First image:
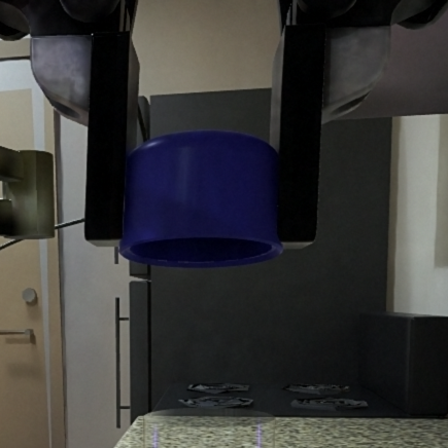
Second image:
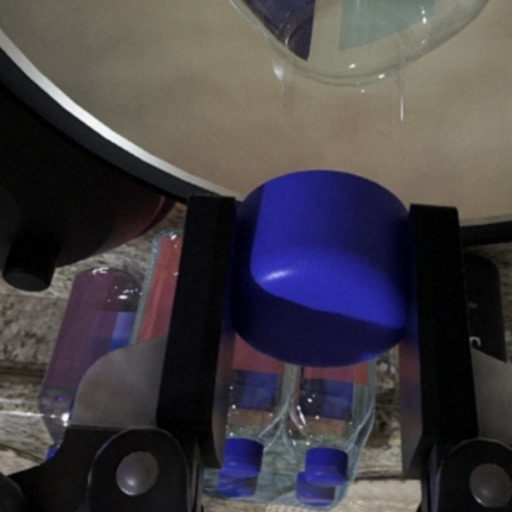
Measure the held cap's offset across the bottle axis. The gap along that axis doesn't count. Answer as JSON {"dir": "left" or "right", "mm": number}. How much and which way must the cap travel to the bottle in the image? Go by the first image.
{"dir": "right", "mm": 1.8}
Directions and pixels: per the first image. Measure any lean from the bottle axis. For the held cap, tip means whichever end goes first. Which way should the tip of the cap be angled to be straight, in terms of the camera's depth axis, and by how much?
Away from the camera, 8°
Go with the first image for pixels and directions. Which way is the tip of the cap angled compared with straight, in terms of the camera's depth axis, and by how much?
Toward the camera, 8°
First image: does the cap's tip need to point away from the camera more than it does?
yes
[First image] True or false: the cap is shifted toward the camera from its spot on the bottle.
False
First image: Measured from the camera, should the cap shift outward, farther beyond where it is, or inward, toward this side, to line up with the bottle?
Inward
